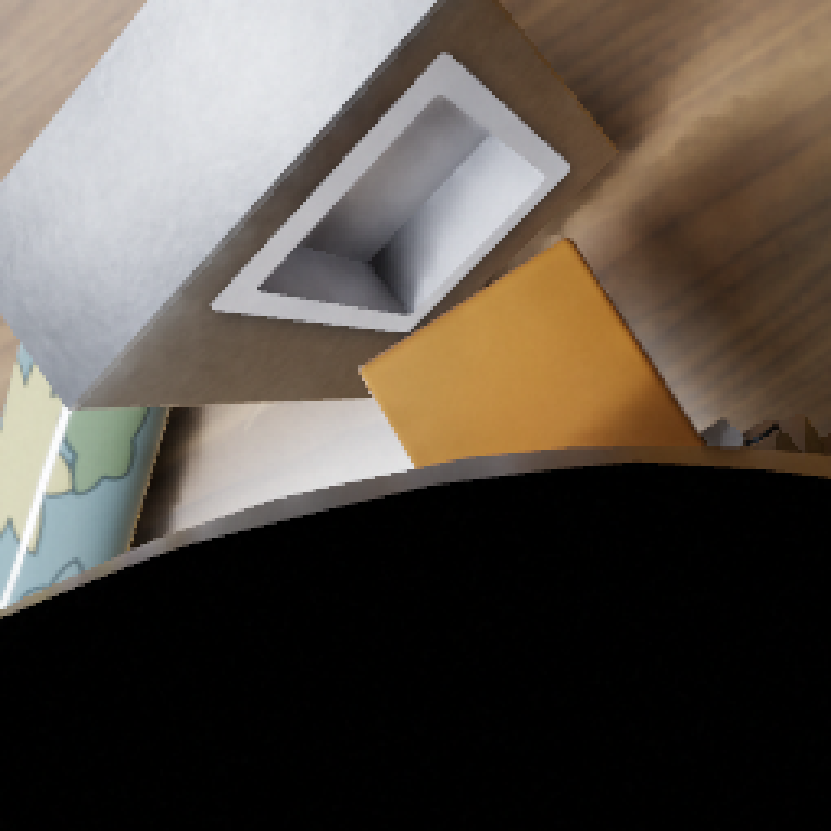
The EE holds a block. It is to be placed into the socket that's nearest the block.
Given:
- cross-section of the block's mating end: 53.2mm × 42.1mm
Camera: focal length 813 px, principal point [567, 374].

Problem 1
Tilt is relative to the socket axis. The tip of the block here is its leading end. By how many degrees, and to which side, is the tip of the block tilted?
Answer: 10° to the right
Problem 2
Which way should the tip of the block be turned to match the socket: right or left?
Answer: Left
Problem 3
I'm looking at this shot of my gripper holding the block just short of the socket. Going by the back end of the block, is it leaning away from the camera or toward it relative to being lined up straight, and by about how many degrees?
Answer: Away from the camera, 2°
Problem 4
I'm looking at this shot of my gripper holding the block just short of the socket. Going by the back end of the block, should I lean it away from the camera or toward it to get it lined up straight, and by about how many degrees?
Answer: Toward the camera, 2°
